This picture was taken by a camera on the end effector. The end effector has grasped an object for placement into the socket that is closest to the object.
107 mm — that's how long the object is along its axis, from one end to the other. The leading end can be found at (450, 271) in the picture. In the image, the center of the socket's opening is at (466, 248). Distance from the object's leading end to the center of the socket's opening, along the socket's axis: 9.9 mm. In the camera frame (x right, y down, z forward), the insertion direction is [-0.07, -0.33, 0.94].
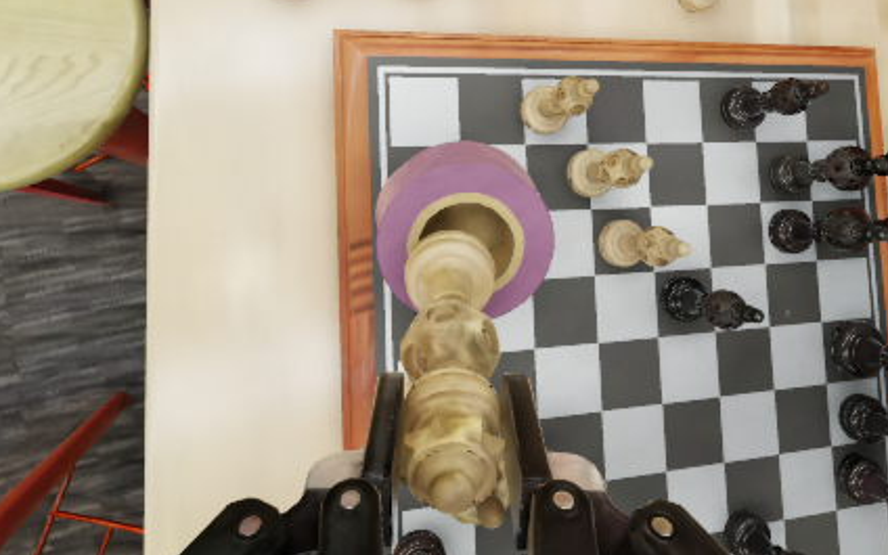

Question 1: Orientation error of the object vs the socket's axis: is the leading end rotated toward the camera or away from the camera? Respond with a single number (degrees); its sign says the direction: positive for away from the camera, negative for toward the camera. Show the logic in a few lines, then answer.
Leading end at (450, 271)
50 mm back along its center line: (454, 345)
If it were straight, that would be at (457, 347)
The difference has a component of 2.7 px toward the camera
At about 2.61 px/mm, that's 2.7 / 2.61 = 1.0 mm
Its rear end leans asin(1.0 / 50) = 1° that way, so its leading end points away from the camera
Final answer: 1

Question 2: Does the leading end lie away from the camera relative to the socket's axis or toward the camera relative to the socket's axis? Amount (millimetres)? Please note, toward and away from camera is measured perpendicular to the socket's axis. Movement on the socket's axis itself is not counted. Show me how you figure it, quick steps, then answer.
Leading end at (450, 271), socket at (466, 248)
Gap along the axis ≈ 9.9 mm
Pushed straight in, it lands at (449, 259)
Its miss has a component of 8.8 px away from the camera
Scale that way ≈ 2.12 px/mm
Offset = 8.8 / 2.12 = 4.2 mm
Final answer: away, 4.2 mm

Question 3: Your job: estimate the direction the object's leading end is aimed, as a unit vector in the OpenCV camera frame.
[-0.05, -0.32, 0.95]

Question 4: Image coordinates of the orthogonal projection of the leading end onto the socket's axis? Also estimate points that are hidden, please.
(468, 259)
